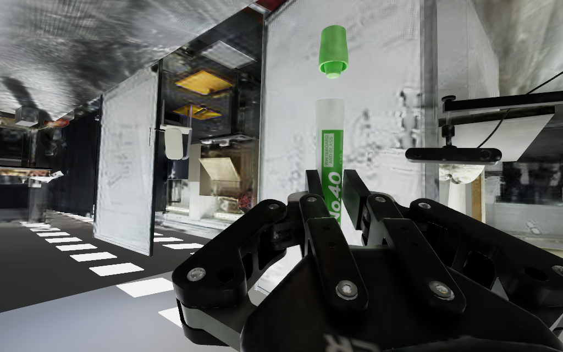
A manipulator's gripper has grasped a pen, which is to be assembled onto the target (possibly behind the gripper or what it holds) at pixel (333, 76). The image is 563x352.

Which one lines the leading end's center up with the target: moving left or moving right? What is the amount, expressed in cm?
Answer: 0.18 cm right
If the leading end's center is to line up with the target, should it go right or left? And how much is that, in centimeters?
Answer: 0.18 cm right
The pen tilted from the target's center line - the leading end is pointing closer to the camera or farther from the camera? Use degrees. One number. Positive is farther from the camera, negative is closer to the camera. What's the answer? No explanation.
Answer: -10.5
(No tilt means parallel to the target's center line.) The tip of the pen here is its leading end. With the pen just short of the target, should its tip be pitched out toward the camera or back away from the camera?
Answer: Back away from the camera
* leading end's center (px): [330, 100]
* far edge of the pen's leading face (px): [330, 102]
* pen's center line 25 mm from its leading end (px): [329, 141]
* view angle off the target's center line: 66.2°
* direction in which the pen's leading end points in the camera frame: [-0.01, -0.99, -0.13]
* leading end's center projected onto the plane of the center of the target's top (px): [330, 76]
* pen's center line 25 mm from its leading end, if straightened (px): [329, 140]
